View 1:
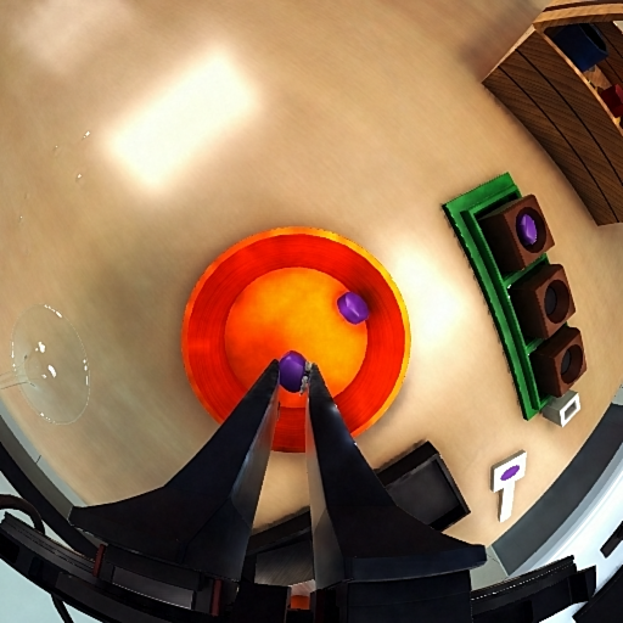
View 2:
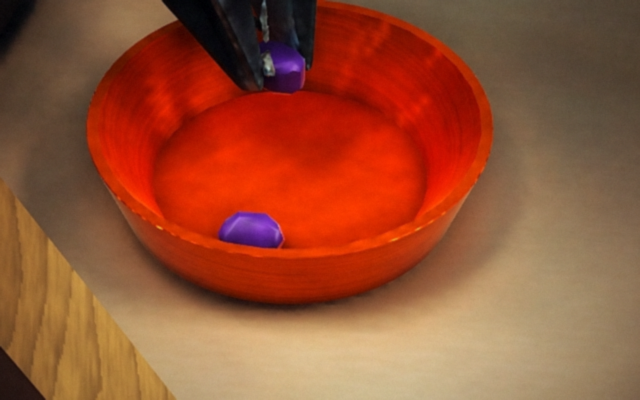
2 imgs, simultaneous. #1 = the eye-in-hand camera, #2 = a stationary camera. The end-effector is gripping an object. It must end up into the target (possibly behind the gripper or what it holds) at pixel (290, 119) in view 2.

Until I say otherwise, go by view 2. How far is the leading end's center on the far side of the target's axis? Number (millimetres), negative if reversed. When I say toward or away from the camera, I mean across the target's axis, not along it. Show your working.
Leading end at (276, 83), target at (290, 119)
Gap along the axis ≈ 6.1 mm
Pushed straight in, it lands at (276, 103)
Its miss has a component of 15.6 px further from the camera
Scale that way ≈ 2.68 px/mm
Offset = 15.6 / 2.68 = 5.8 mm
Answer: 5.8
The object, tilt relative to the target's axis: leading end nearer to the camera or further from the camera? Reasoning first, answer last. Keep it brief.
If it were straight, the object would be seen about 51° from end-on
It's seen about 56° from end-on
Its tail end leans 56 - 51 = 5° further from the camera, so its leading end points nearer to the camera
Answer: Nearer
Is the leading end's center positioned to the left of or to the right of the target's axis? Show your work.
Leading end at (276, 83), target at (290, 119)
Gap along the axis ≈ 6.1 mm
Pushed straight in, it lands at (276, 103)
Its miss has a component of 14.0 px to the left
Scale that way ≈ 4.23 px/mm
Offset = 14.0 / 4.23 = 3.3 mm
Answer: Left
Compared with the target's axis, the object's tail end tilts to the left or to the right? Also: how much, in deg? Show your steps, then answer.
Leading end at (276, 83)
10 mm back along its center line: (277, 48)
If it were straight, that would be at (275, 49)
The difference has a component of 1.5 px to the right
At about 4.29 px/mm, that's 1.5 / 4.29 = 0.3 mm
Its tail end leans asin(0.3 / 10) = 2° that way, so its leading end points to the left
Answer: Right, 2 degrees
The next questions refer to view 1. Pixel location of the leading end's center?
(293, 367)
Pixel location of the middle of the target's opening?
(296, 348)
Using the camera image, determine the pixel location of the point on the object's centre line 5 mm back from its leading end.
(293, 371)
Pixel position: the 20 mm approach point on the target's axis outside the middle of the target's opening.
(298, 359)
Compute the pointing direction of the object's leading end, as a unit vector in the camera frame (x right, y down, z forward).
[0.01, -0.11, 0.99]
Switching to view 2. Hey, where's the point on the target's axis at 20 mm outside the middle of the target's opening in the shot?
(290, 52)
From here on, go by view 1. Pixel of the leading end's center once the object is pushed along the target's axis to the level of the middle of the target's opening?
(293, 364)
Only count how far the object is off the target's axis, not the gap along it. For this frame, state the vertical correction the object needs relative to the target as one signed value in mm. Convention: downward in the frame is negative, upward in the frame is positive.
+6.6 mm
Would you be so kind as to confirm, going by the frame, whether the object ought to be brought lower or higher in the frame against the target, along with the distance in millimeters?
Higher, 6.6 mm
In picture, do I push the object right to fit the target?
Yes
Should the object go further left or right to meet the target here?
right
